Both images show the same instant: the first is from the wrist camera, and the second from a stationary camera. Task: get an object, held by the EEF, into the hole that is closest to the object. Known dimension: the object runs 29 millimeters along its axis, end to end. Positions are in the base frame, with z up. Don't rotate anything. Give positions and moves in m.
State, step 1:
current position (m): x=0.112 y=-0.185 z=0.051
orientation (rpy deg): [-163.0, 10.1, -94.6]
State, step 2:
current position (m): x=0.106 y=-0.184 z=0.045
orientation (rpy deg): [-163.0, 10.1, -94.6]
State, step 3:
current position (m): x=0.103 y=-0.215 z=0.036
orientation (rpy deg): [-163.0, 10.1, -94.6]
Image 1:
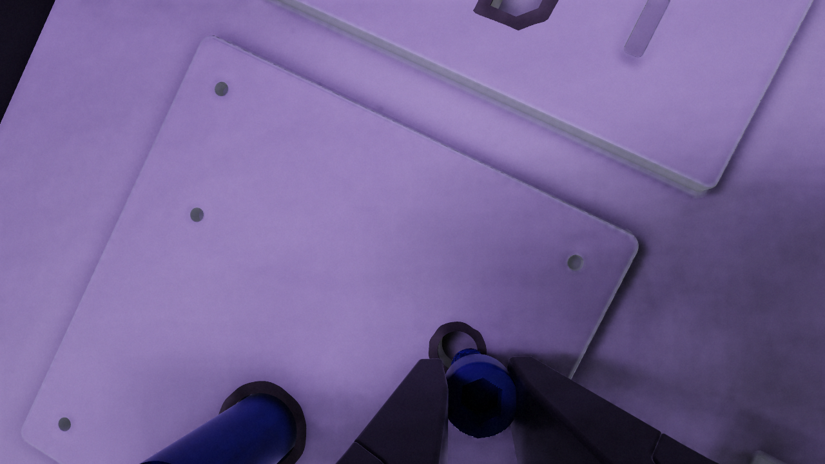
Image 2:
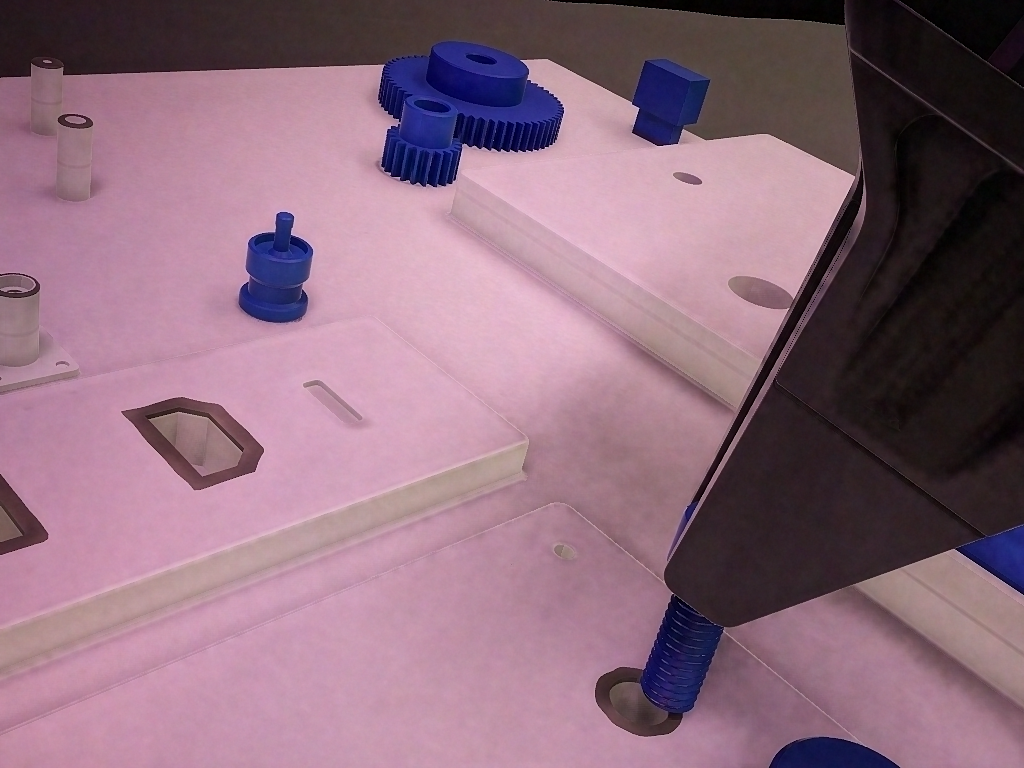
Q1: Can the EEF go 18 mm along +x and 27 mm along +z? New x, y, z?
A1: x=0.121 y=-0.215 z=0.063

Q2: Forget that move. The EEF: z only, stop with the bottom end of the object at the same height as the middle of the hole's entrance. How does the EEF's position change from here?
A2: x=0.000 y=0.000 z=-0.001

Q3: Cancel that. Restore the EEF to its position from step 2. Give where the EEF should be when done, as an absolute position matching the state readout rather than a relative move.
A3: x=0.106 y=-0.184 z=0.045

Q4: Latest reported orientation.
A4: [-163.0, 10.1, -94.6]
